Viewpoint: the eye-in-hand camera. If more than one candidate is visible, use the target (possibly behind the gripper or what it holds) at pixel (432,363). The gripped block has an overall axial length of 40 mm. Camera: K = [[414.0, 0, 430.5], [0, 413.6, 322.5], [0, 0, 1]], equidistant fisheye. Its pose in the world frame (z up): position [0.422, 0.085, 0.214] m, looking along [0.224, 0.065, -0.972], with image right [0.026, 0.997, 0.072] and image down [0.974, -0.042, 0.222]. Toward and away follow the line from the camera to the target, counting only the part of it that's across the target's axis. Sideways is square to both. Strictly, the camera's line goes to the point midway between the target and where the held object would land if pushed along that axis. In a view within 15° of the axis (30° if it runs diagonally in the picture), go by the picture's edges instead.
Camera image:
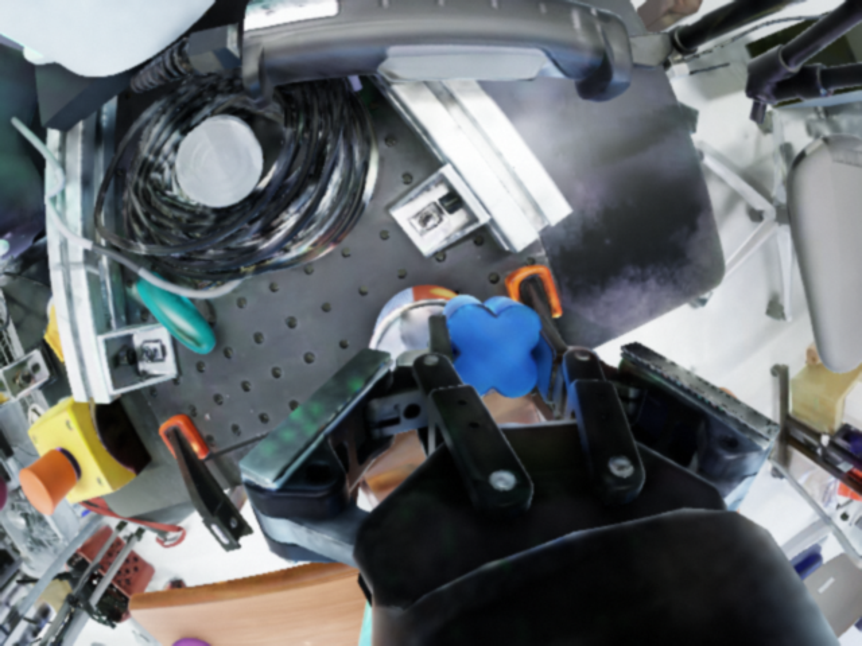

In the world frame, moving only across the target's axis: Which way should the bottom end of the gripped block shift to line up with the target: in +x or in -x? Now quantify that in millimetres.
+x, 15.8 mm
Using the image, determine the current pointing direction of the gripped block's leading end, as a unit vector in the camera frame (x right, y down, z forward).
[-0.01, -0.15, 0.99]
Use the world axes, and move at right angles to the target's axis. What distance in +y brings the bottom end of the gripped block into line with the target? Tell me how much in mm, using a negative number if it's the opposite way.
-22.9
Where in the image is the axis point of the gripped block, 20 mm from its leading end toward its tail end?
[487, 342]
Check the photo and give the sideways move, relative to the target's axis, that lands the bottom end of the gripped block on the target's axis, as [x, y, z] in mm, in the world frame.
[15.8, -22.9, 0.0]
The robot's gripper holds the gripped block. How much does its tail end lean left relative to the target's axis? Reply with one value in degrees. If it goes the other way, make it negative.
1
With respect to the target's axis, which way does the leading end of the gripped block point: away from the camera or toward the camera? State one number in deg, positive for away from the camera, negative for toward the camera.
5
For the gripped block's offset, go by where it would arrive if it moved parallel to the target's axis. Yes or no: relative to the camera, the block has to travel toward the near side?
No
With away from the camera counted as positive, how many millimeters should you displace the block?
5.5 mm
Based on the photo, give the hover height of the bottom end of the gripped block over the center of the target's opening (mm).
7.5 mm
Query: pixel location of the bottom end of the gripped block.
[480, 334]
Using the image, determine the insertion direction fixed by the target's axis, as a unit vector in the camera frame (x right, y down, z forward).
[-0.07, -0.22, 0.97]
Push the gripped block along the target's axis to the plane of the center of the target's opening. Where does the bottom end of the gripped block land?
[477, 330]
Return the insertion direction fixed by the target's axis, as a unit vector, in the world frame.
[0.00, 0.00, -1.00]
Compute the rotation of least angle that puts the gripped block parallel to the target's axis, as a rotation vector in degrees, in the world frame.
[-3, 4, 0]
